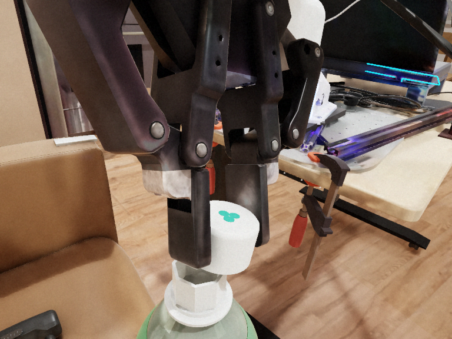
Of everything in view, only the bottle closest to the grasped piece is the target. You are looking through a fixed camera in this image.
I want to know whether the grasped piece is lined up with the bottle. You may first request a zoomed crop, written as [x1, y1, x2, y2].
[170, 170, 330, 330]
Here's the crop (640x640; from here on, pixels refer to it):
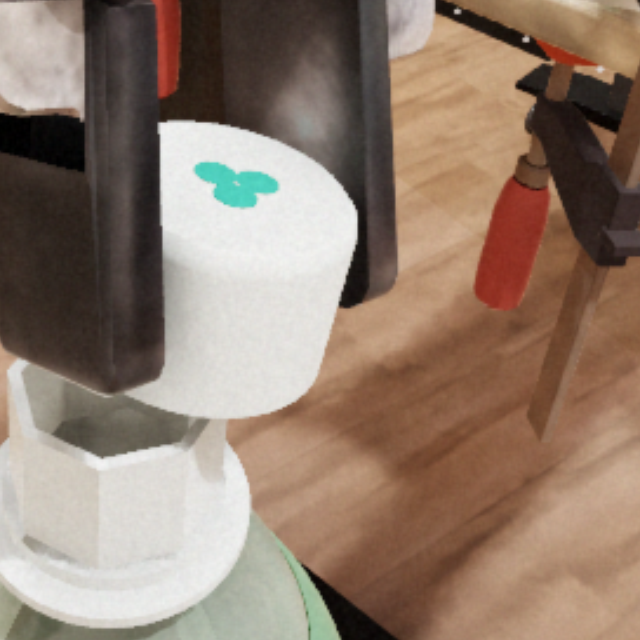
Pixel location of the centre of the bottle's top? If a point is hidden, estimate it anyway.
(118, 380)
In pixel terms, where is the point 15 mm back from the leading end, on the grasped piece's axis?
(219, 213)
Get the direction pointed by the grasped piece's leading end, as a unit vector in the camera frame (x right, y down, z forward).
[-0.21, 0.92, 0.34]
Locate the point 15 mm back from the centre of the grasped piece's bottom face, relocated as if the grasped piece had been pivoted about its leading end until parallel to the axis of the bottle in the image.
(196, 222)
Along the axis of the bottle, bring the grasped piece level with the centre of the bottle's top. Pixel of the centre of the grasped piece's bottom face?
(190, 353)
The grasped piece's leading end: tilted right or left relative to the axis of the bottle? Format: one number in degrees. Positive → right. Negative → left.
-10
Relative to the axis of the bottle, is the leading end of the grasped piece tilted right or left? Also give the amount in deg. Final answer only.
left, 10°
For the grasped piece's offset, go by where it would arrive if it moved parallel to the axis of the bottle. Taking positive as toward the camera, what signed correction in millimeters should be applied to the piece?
+4.4 mm
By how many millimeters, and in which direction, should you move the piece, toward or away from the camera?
4.4 mm toward the camera
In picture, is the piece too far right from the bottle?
Yes
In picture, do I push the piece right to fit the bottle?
No
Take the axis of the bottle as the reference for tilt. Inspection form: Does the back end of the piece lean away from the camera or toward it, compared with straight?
The back end leans 8° away from the camera.
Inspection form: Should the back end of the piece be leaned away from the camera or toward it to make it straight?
The back end should be leaned 8° toward the camera.
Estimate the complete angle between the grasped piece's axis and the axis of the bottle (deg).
12°
